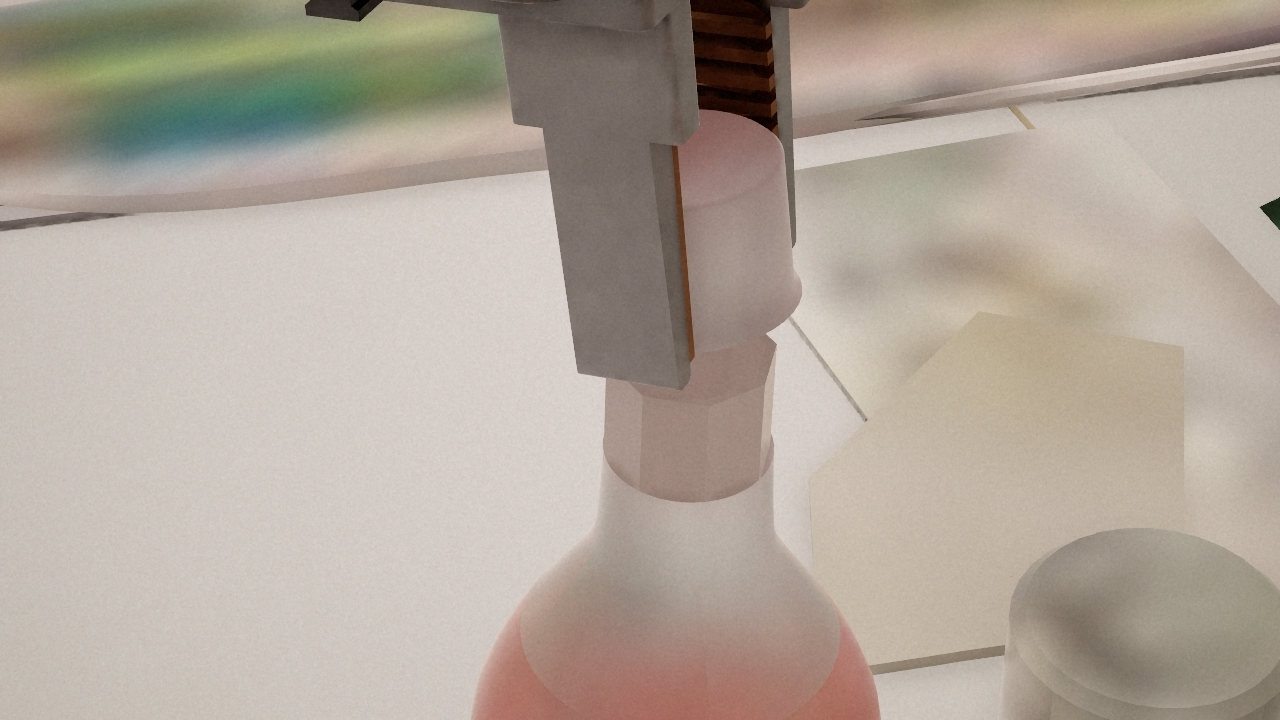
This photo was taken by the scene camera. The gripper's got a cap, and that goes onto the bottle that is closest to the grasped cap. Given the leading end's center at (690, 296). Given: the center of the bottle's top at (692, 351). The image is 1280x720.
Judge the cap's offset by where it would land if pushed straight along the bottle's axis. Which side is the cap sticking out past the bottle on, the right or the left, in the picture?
left

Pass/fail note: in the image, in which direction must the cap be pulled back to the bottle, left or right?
Right

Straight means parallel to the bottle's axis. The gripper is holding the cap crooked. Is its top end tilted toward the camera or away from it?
away

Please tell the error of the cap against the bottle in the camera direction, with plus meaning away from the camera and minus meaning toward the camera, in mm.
+2.2 mm

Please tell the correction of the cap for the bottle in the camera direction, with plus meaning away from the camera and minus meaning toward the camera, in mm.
-2.2 mm
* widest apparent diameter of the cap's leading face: 224 px
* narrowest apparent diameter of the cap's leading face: 110 px
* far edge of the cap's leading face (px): (694, 242)
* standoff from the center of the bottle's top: 8.2 mm
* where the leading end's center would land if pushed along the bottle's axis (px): (688, 342)
